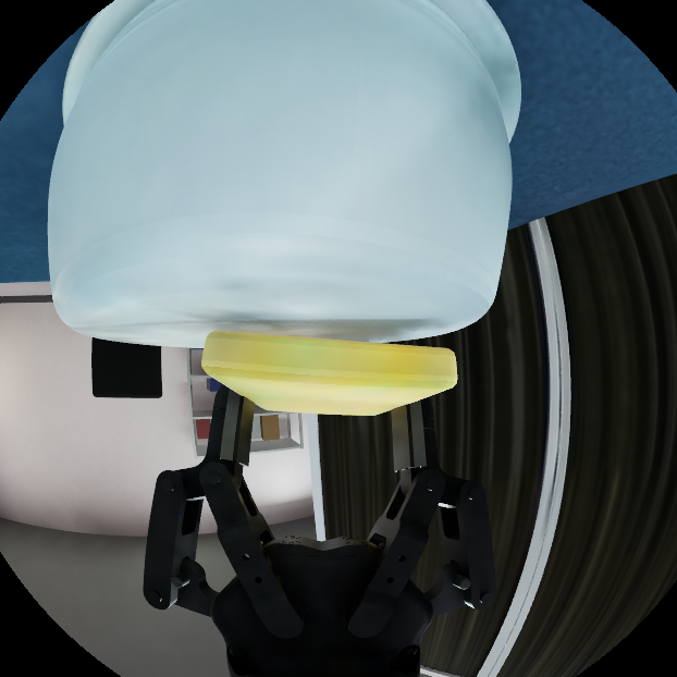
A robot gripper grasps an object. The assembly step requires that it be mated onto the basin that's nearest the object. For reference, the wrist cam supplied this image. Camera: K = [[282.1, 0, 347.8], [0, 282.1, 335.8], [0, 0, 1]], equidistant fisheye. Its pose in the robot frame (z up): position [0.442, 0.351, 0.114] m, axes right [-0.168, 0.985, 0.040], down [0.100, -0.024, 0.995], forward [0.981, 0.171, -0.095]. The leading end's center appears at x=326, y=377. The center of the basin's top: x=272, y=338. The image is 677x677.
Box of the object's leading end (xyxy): [205, 327, 461, 396]
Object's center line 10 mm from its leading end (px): x=325, y=400
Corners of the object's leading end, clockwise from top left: x=205, y=327, x=461, y=343, x=377, y=396, x=264, y=391
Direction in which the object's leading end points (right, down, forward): [0.02, -0.94, 0.35]
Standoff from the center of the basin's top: 18 mm
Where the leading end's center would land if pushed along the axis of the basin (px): x=324, y=335
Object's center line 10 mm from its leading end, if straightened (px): x=327, y=400

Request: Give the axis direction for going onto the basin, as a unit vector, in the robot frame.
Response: [0.00, 0.00, -1.00]

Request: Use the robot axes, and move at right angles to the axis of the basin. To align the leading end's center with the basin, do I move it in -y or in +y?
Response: -y

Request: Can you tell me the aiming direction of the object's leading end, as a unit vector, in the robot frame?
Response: [0.24, 0.10, -0.96]

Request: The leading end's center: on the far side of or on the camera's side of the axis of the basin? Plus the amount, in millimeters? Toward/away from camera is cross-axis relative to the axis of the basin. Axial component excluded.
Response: Can't tell exactly from this view: somewhere between 15 mm to the camera's side and 1 mm to the far side. A closer look or another angle would help.

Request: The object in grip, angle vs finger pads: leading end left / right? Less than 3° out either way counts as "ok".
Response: ok

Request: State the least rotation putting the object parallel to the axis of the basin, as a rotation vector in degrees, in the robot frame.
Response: [-6, 14, 0]

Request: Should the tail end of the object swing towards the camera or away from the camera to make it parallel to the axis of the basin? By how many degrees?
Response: Away, 14°

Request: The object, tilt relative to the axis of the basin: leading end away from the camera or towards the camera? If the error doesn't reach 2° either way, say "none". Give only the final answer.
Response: Away

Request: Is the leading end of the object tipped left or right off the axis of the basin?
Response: Right
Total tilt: 15°
